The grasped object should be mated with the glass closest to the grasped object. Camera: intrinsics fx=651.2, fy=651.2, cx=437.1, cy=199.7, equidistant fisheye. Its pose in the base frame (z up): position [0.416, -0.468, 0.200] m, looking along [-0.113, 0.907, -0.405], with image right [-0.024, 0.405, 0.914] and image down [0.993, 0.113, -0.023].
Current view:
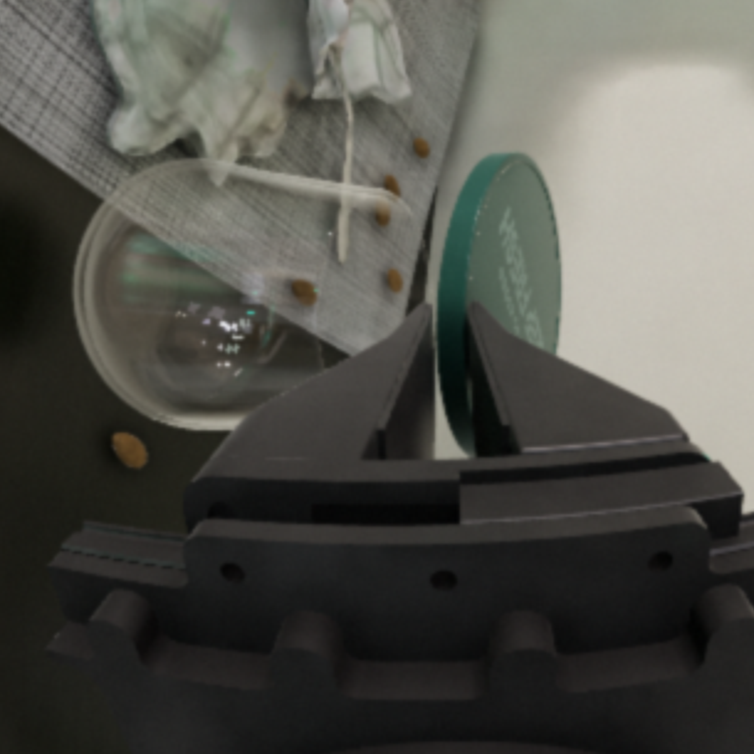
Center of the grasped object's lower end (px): [500, 307]
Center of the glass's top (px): [383, 311]
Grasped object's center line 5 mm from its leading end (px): [517, 308]
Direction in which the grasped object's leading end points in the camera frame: [-0.91, 0.01, 0.42]
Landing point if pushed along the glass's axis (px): [402, 303]
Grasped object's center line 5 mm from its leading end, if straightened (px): [517, 308]
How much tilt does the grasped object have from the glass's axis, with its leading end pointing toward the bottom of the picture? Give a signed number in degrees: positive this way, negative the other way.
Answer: -0.8
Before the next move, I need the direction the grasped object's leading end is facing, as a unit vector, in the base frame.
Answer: [-0.01, 0.02, -1.00]
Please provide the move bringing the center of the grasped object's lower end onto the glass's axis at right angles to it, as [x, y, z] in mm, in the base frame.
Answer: [1.9, -11.6, 0.0]
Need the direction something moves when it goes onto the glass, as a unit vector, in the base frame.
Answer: [0.00, 0.00, -1.00]
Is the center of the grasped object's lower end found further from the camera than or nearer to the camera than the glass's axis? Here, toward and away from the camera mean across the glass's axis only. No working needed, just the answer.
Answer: Further
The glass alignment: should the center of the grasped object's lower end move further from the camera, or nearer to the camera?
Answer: Nearer
